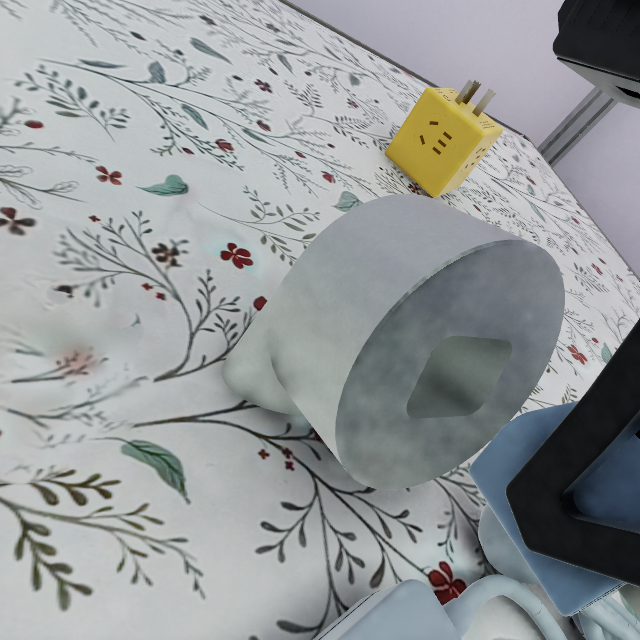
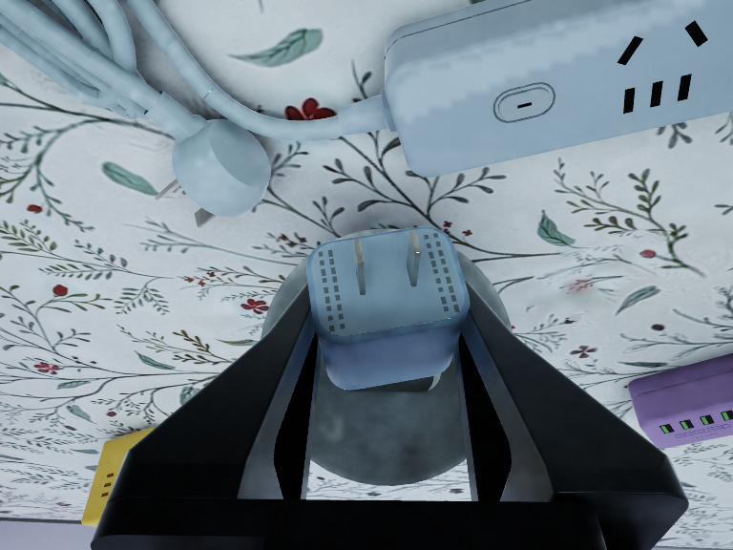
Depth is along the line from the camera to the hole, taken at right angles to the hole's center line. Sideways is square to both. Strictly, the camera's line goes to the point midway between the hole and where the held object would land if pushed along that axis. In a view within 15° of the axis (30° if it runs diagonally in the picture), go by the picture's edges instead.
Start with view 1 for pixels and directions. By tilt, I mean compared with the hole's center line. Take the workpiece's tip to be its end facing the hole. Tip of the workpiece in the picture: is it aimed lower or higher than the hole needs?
higher

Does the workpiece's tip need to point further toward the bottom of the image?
Yes
